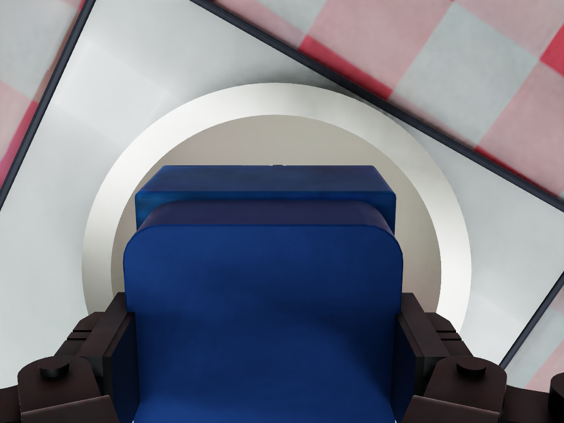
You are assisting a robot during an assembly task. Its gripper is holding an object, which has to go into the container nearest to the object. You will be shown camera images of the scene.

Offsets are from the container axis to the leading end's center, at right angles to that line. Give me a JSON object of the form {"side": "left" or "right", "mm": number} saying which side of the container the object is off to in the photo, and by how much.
{"side": "left", "mm": 2.6}

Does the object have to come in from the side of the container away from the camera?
No

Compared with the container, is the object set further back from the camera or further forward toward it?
Further forward
